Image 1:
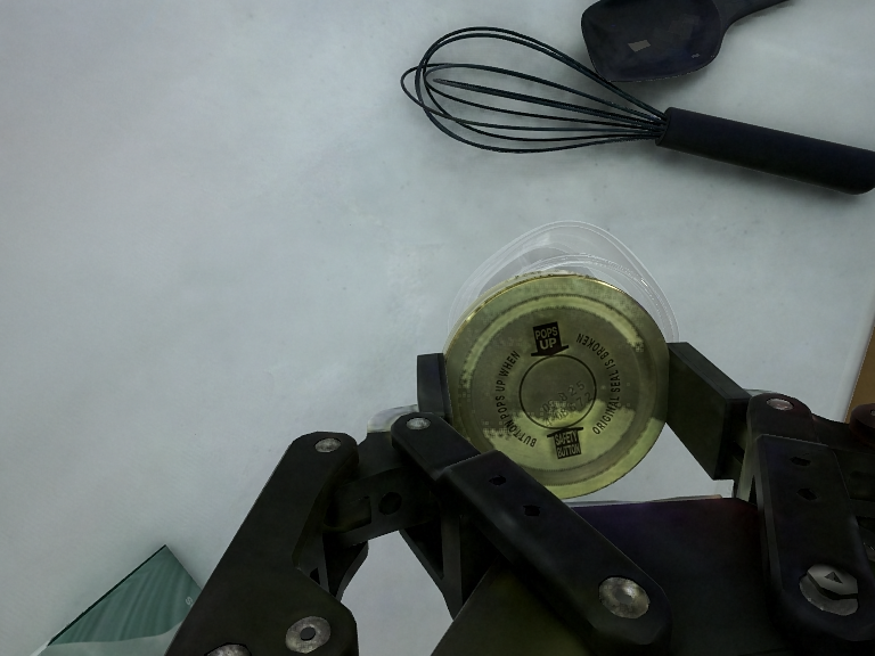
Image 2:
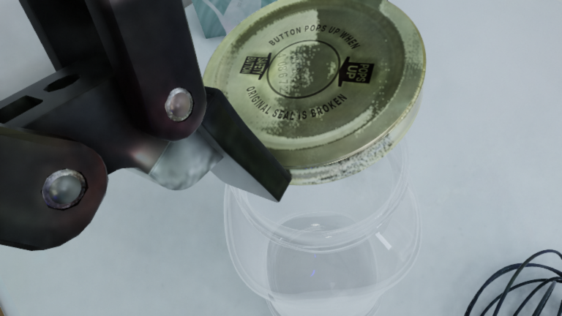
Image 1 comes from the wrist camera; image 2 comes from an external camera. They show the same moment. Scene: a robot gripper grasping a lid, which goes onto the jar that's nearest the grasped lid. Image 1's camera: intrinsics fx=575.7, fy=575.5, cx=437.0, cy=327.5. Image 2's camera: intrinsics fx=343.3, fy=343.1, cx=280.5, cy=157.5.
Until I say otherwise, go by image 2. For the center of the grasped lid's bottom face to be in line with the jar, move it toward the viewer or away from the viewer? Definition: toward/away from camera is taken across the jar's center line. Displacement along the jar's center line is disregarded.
toward

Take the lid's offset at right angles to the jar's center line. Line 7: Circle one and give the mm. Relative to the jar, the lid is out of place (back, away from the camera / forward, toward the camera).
Back, away from the camera, 12.9 mm

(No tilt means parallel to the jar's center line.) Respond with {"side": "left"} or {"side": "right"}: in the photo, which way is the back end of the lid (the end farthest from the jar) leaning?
{"side": "left"}

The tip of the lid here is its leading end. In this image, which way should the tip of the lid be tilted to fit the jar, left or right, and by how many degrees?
Left, 9.1 degrees

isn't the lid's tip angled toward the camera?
no

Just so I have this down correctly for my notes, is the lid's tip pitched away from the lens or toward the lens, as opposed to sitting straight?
Away
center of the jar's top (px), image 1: [578, 351]
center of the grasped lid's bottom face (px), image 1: [548, 381]
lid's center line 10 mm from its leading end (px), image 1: [556, 391]
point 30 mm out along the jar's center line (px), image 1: [595, 366]
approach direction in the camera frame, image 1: [0.09, -0.10, 0.99]
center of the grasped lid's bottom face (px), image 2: [310, 89]
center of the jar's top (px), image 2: [314, 150]
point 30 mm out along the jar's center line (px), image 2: [311, 87]
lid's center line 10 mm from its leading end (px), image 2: [303, 67]
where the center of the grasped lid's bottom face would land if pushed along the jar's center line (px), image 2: [311, 119]
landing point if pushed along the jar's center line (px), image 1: [543, 372]

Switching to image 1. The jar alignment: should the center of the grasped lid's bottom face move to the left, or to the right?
right

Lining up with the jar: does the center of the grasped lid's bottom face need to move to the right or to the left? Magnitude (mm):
10.8 mm right

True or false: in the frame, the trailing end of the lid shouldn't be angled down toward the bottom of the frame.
True

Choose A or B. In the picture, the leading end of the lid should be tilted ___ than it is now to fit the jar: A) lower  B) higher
A
